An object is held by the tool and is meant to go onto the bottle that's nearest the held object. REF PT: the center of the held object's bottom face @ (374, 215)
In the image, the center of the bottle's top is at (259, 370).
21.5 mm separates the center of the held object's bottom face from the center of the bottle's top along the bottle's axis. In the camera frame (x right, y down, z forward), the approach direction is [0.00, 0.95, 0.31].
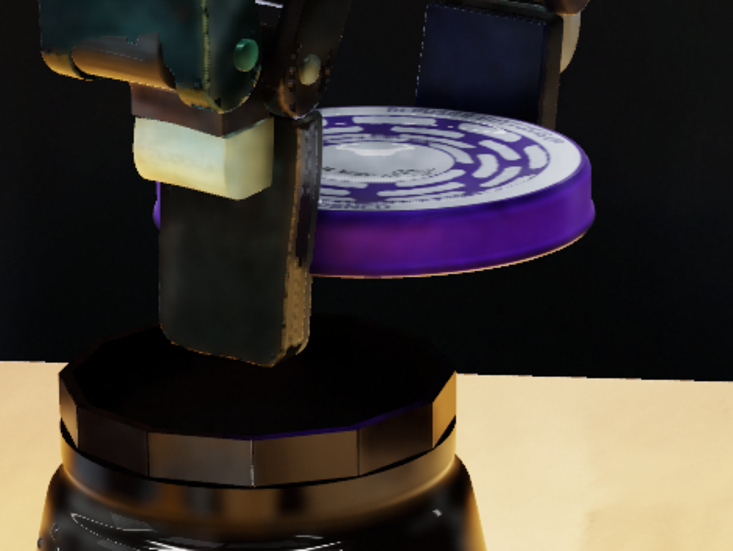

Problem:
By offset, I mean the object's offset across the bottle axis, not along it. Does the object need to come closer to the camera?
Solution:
Yes.

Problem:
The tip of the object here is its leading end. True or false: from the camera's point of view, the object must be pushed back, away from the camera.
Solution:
False
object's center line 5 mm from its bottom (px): (374, 183)
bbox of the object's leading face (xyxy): [153, 159, 595, 278]
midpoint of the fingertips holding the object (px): (356, 324)
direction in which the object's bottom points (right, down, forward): [0.00, 0.95, 0.30]
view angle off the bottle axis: 71°
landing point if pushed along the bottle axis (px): (375, 349)
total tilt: 1°
